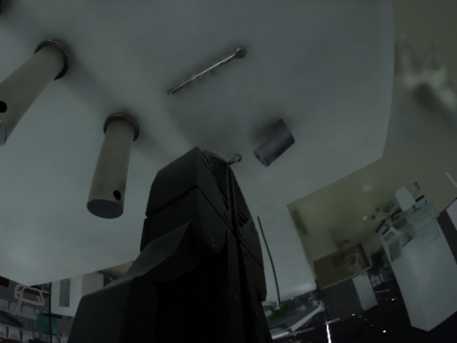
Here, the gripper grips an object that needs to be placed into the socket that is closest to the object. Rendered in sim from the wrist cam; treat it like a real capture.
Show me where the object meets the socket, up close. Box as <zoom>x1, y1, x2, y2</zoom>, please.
<zoom>210, 100, 310, 200</zoom>
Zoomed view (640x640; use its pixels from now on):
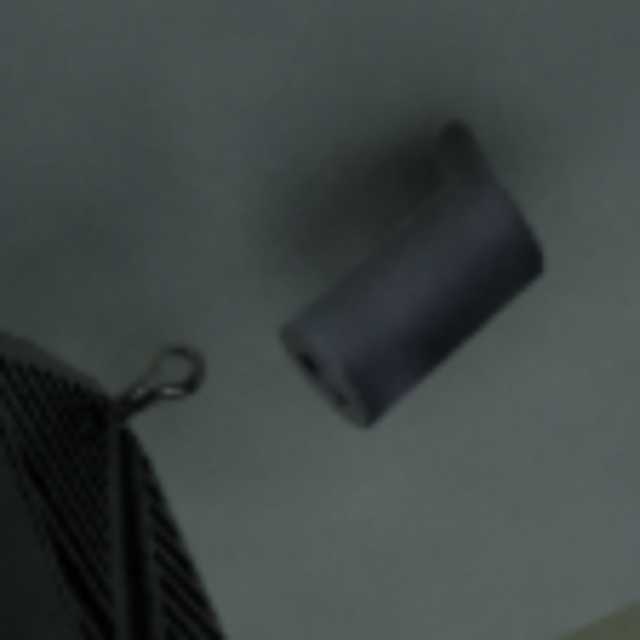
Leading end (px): (200, 352)
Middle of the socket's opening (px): (322, 379)
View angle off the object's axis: 82 deg
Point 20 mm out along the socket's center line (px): (189, 494)
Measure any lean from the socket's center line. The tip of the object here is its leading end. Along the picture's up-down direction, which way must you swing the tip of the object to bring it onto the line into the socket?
Upward
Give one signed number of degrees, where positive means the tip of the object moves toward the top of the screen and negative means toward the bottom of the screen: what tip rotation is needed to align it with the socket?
6
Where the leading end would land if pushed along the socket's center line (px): (258, 303)
